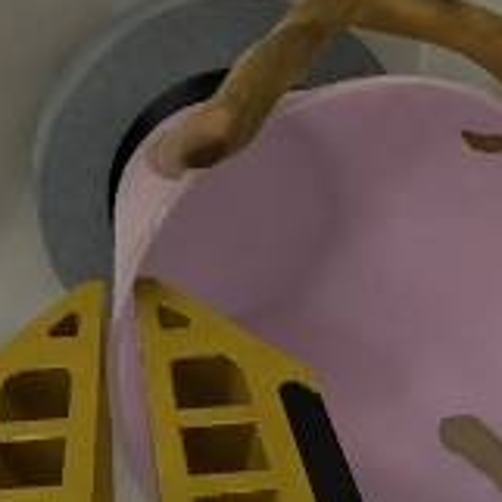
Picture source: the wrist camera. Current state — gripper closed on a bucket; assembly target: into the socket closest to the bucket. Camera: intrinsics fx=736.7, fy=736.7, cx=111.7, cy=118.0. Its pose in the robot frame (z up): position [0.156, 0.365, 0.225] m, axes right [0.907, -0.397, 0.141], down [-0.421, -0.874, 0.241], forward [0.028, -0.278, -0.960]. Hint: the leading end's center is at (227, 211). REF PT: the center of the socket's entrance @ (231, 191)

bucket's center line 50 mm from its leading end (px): (291, 270)
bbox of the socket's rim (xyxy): [107, 67, 349, 304]
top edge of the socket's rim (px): (236, 67)
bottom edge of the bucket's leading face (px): (225, 319)
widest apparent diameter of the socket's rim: 250 px
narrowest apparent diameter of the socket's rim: 227 px
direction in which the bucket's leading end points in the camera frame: [-0.15, -0.16, 0.98]
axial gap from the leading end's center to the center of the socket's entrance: 6 mm
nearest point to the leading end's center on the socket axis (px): (237, 197)
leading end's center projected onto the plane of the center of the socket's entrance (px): (221, 204)
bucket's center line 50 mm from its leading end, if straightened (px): (288, 286)
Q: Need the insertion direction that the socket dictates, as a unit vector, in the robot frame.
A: [0.00, 0.00, -1.00]
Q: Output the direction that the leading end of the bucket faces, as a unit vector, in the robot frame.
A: [-0.05, -0.07, -1.00]
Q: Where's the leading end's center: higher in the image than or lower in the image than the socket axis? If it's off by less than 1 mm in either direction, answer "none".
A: lower
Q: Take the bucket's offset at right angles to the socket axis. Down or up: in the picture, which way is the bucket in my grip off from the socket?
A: down
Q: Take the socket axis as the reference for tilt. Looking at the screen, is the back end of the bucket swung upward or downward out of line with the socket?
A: upward
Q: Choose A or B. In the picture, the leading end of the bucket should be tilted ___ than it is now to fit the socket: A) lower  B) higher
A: B
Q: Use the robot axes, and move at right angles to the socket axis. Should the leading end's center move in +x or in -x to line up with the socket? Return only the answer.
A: +x
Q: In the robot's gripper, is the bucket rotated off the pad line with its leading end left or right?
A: left
